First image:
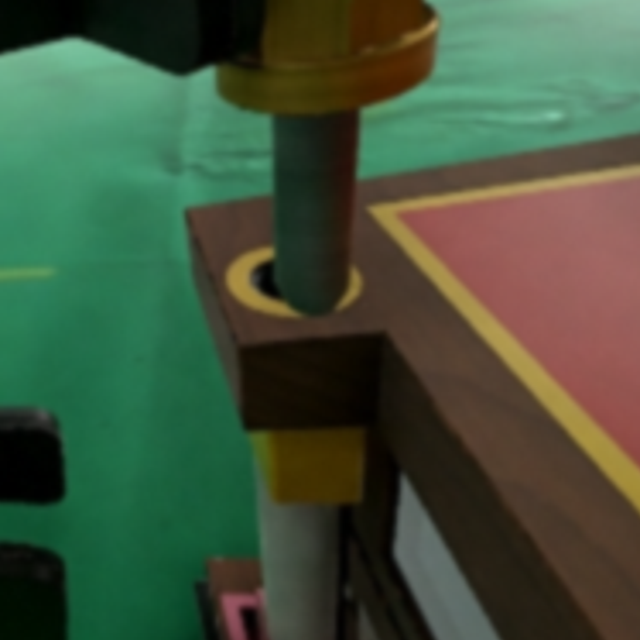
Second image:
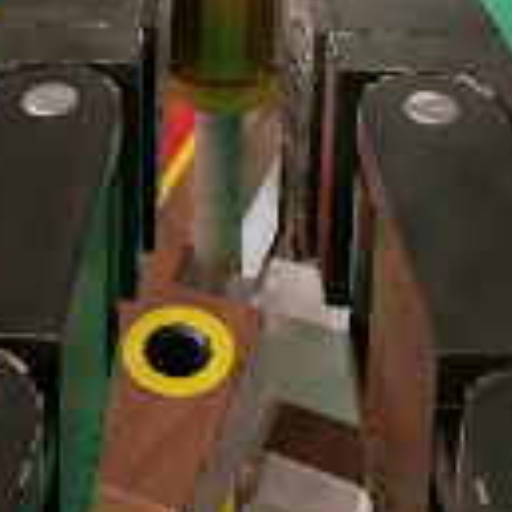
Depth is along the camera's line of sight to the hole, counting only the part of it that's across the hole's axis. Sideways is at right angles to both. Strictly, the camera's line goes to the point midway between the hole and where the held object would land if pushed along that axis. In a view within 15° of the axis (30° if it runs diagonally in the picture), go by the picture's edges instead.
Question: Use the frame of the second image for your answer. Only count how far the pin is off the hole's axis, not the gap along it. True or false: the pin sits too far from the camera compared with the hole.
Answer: True

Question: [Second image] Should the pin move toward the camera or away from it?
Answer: toward

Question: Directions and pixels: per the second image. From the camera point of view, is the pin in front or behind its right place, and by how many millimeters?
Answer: Behind, 8.8 mm

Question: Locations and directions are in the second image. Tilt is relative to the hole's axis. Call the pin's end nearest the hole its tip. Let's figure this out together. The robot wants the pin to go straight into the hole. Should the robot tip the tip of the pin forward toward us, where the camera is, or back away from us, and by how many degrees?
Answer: Back away from us, 1.7 degrees.

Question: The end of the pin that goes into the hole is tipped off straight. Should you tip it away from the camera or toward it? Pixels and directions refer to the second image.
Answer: away

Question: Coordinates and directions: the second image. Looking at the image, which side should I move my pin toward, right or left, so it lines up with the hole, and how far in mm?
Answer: Left, 4.4 mm
